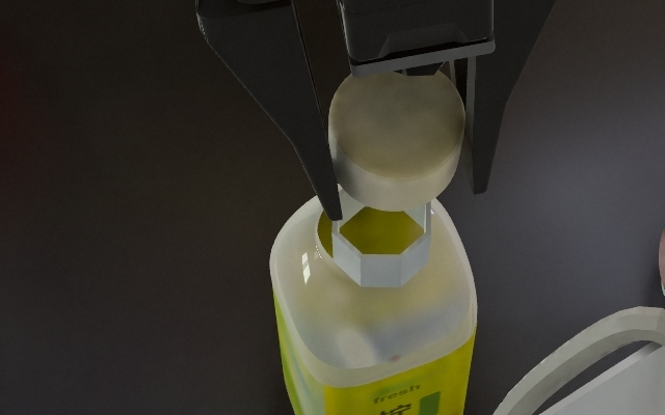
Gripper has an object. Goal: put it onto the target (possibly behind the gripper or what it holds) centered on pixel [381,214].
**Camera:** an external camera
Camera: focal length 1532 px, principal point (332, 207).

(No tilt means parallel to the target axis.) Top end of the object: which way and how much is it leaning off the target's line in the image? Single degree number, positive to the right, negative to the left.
2°

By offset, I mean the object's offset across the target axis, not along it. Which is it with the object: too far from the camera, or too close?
Too far from the camera, 6.0 mm.

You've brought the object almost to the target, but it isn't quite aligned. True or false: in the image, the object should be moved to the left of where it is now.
True

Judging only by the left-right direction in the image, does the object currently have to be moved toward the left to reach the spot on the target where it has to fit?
Yes

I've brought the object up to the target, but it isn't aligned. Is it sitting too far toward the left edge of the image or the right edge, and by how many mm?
The right edge, 3.2 mm

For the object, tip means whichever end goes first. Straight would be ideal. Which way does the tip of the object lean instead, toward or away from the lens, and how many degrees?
Away from the lens, 7°

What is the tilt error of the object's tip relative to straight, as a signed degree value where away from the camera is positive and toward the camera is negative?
+7°
